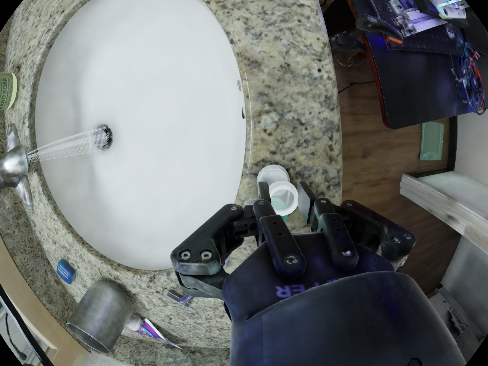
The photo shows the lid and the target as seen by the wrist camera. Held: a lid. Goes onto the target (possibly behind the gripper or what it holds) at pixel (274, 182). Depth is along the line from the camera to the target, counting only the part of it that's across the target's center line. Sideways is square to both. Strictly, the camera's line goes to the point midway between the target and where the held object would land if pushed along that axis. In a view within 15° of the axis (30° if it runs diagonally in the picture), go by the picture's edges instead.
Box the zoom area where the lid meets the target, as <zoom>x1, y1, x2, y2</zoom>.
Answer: <zoom>230, 150, 330, 250</zoom>
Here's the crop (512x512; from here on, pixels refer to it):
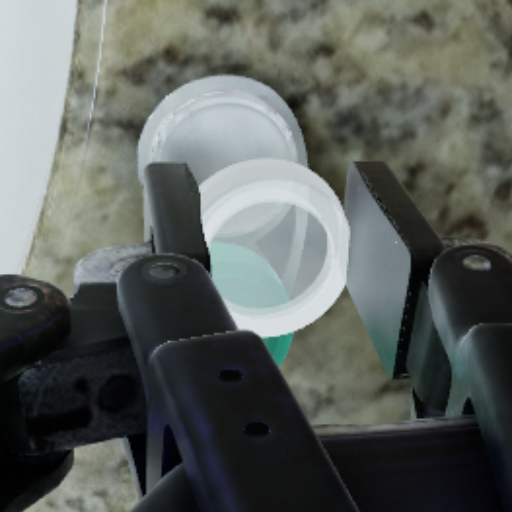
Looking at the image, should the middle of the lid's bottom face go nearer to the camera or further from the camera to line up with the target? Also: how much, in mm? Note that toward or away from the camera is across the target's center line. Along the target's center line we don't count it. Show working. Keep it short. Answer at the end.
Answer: Leading end at (260, 242), target at (225, 168)
Gap along the axis ≈ 6.5 mm
Pushed straight on, it lands at (254, 228)
Its miss has a component of 66.8 px further from the camera
Scale that way ≈ 5.06 px/mm
Offset = 66.8 / 5.06 = 13.2 mm
=> Nearer, 13.2 mm
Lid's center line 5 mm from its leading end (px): (265, 253)
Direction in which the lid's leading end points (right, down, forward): [0.00, -0.32, 0.95]
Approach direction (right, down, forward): [0.00, -0.31, 0.95]
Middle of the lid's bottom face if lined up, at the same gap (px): (230, 180)
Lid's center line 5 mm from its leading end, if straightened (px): (265, 253)
